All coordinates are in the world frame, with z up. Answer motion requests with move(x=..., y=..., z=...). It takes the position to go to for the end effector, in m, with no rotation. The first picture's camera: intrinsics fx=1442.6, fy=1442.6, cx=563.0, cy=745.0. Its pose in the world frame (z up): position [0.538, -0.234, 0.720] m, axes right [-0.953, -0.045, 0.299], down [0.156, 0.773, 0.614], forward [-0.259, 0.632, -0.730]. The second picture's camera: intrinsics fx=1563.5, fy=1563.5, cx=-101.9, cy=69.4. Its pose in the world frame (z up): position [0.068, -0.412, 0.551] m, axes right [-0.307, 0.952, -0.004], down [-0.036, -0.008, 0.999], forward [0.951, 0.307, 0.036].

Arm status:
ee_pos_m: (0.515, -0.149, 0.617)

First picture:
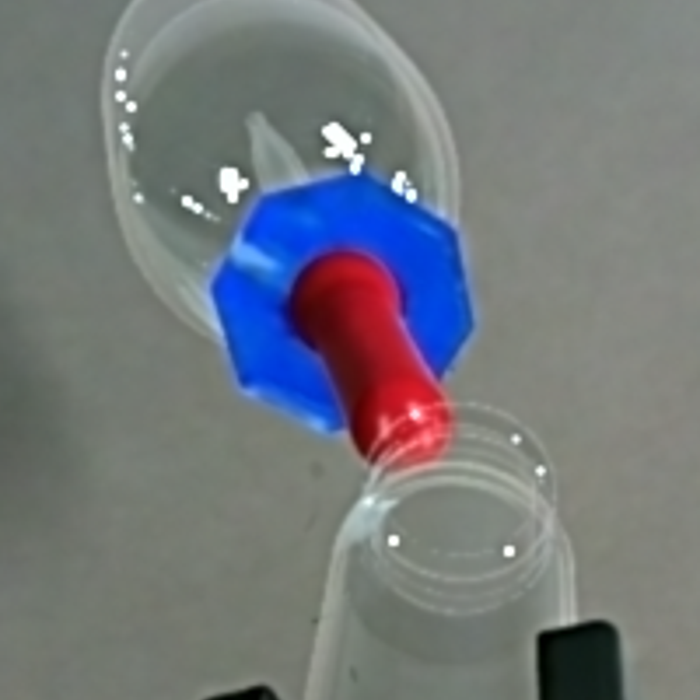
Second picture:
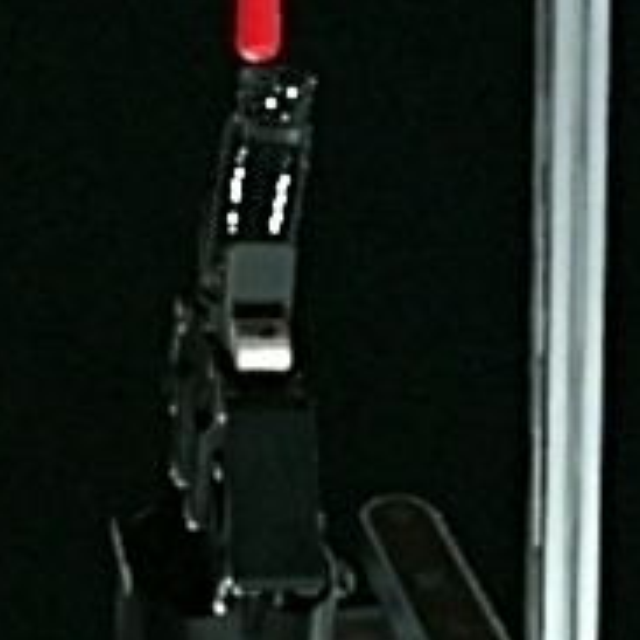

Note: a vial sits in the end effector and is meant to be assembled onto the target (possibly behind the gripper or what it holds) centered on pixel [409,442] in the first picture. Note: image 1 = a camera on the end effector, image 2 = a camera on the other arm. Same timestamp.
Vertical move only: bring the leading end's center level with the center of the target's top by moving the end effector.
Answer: move(x=0.515, y=-0.149, z=0.612)

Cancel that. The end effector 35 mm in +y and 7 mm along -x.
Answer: move(x=0.508, y=-0.114, z=0.617)
